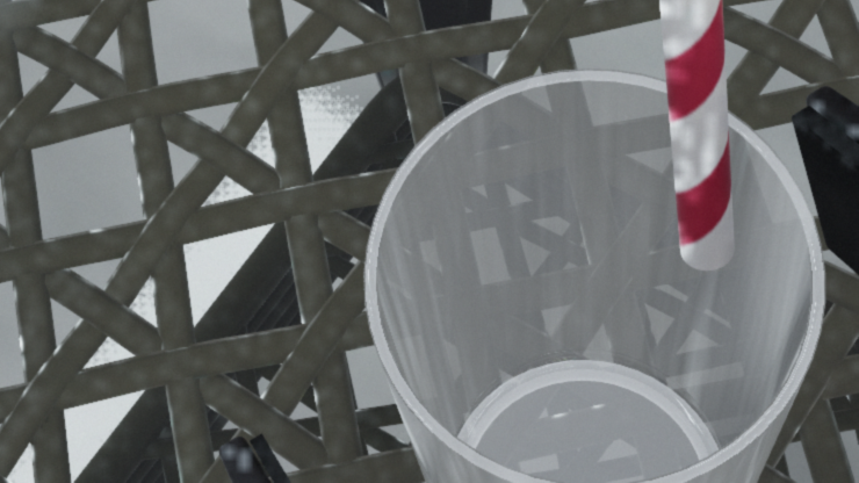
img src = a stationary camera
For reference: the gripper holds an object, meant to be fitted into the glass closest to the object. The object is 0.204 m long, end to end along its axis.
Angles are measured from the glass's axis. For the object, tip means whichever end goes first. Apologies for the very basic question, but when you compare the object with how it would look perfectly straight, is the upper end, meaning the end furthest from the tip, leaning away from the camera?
Yes
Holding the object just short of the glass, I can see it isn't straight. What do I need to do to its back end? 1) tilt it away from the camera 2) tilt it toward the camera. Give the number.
2
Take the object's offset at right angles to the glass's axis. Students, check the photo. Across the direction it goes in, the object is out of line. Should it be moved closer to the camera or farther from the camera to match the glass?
Closer
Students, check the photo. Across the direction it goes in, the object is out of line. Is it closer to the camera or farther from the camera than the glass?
Farther
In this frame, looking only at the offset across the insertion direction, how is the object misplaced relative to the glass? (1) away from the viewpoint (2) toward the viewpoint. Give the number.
1
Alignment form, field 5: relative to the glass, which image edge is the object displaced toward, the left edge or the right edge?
Right edge
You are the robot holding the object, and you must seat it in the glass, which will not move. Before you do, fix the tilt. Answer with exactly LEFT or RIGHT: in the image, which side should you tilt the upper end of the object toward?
RIGHT
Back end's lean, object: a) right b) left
b
